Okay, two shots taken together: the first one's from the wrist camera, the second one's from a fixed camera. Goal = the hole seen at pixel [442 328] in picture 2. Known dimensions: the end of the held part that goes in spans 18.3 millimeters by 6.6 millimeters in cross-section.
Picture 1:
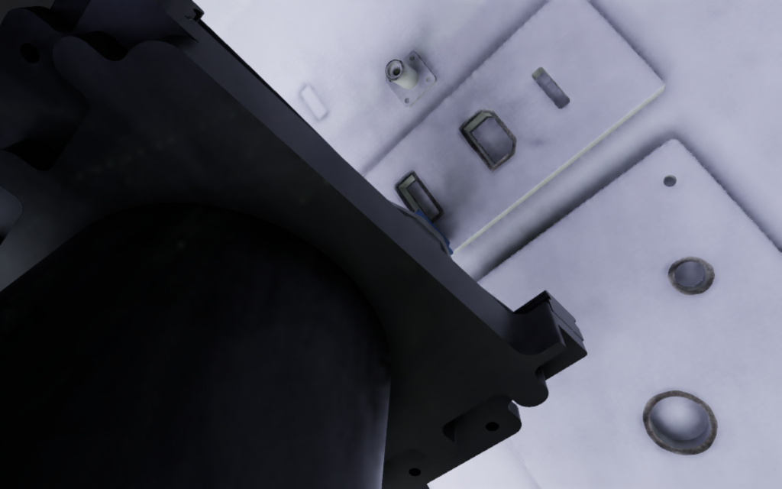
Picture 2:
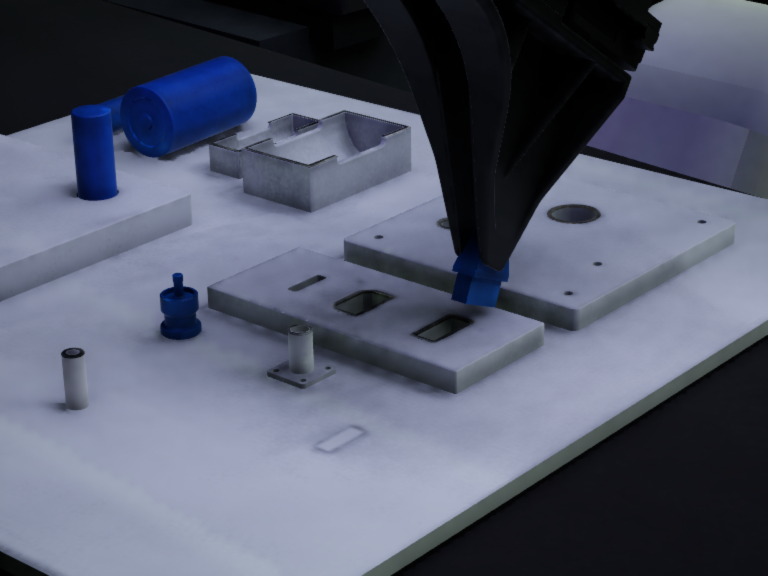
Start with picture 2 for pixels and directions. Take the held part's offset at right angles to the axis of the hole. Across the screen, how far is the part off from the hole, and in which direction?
10.6 mm to the right
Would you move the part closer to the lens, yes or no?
Yes
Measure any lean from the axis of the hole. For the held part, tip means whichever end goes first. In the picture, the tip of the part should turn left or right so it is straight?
right
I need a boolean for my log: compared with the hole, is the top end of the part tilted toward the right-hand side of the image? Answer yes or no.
yes
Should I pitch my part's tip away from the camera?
Yes.
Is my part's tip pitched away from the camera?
No.
